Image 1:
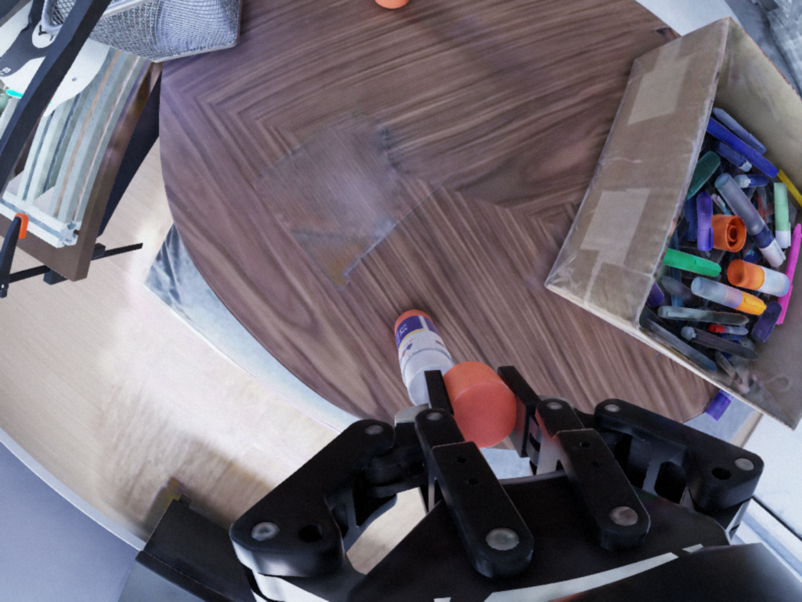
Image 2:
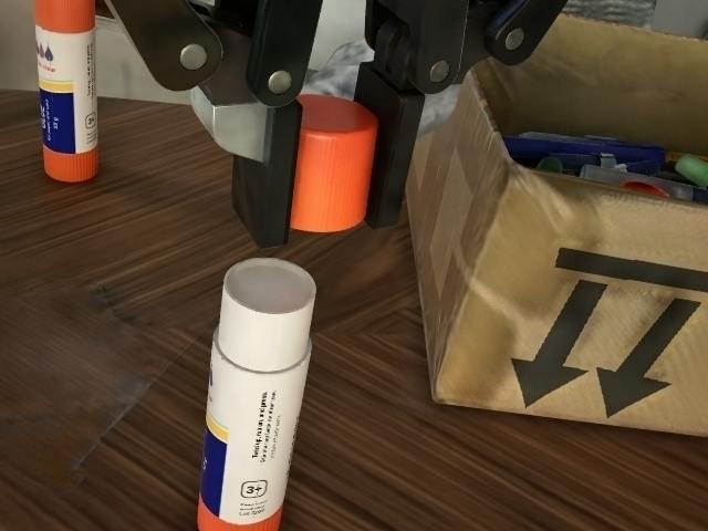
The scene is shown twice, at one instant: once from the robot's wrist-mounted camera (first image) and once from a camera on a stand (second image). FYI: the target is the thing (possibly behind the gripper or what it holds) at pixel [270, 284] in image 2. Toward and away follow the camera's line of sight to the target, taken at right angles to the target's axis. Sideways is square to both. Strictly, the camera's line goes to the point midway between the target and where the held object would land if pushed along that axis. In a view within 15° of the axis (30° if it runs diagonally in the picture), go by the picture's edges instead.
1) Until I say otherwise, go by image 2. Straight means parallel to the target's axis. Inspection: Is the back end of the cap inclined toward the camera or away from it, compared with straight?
The back end is inclined 3.7° away from the camera.

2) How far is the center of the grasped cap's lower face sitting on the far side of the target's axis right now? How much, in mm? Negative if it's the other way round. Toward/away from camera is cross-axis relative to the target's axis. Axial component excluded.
11

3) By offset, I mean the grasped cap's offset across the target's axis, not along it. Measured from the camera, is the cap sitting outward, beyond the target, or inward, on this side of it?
Outward

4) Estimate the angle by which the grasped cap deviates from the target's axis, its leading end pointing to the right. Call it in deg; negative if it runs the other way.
2.6

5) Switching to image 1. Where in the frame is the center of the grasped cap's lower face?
(469, 392)

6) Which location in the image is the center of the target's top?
(434, 388)

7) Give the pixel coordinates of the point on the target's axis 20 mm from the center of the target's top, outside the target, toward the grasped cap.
(440, 408)

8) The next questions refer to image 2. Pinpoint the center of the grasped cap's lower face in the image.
(313, 206)

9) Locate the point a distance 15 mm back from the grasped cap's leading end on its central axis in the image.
(319, 152)

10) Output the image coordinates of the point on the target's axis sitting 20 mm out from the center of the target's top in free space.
(279, 219)

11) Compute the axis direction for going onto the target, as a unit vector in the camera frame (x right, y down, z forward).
[-0.17, 0.81, 0.57]

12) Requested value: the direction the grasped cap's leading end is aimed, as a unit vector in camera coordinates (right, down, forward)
[-0.12, 0.85, 0.52]

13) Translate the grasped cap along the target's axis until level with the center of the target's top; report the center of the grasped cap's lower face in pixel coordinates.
(304, 265)

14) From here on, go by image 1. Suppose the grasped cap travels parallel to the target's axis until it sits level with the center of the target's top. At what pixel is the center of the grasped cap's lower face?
(460, 375)

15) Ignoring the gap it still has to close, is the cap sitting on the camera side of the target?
Yes

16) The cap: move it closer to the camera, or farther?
Farther
